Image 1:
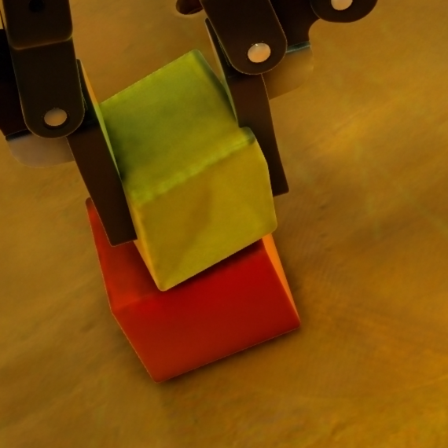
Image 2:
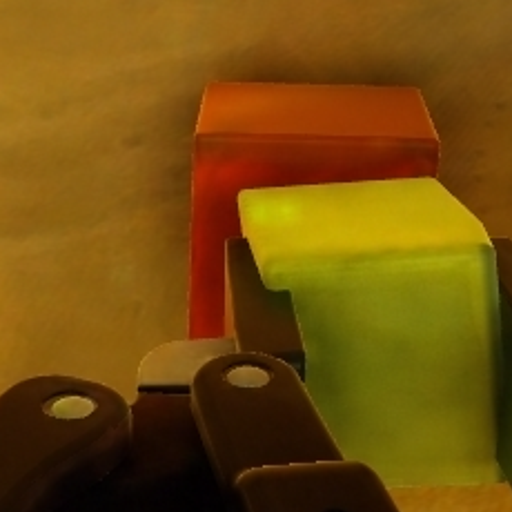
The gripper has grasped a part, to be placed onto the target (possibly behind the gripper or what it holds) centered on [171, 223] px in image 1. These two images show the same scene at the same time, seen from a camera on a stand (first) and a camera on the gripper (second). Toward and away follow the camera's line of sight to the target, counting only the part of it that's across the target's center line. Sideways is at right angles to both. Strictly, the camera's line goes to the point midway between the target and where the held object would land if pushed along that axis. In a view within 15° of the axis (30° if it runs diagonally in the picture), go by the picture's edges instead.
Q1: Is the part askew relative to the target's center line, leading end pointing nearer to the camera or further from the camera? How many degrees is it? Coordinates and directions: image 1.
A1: 1° nearer

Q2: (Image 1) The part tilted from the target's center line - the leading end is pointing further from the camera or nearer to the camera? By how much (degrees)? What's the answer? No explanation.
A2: 1° nearer

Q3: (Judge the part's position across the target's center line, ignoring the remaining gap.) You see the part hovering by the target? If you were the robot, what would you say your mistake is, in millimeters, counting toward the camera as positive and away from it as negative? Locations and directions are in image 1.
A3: +4 mm

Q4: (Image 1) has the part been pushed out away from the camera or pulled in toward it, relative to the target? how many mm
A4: pulled in toward the camera, 4 mm

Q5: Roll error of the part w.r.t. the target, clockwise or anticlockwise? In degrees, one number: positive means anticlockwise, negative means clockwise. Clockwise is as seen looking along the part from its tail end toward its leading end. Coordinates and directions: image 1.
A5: 9

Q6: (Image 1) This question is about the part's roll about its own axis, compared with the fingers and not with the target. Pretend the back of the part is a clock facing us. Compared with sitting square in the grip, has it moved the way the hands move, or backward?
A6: It has moved backward, 9°.

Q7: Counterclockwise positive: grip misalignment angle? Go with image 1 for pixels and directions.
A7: +9°

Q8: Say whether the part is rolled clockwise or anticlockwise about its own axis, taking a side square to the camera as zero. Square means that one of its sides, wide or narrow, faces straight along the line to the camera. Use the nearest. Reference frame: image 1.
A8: Anticlockwise
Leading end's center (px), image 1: [194, 215]
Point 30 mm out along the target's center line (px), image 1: [127, 135]
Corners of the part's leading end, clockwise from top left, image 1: [110, 200], [224, 140], [281, 231], [162, 295]
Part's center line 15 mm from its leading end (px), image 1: [172, 171]
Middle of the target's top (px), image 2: [309, 250]
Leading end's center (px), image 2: [347, 282]
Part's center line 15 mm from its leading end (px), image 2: [355, 328]
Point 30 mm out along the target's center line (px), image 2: [319, 347]
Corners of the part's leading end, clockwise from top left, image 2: [236, 189], [436, 166], [453, 372], [264, 390]
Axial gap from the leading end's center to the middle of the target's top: 3 mm
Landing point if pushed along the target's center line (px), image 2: [345, 272]
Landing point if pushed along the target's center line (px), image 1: [198, 224]
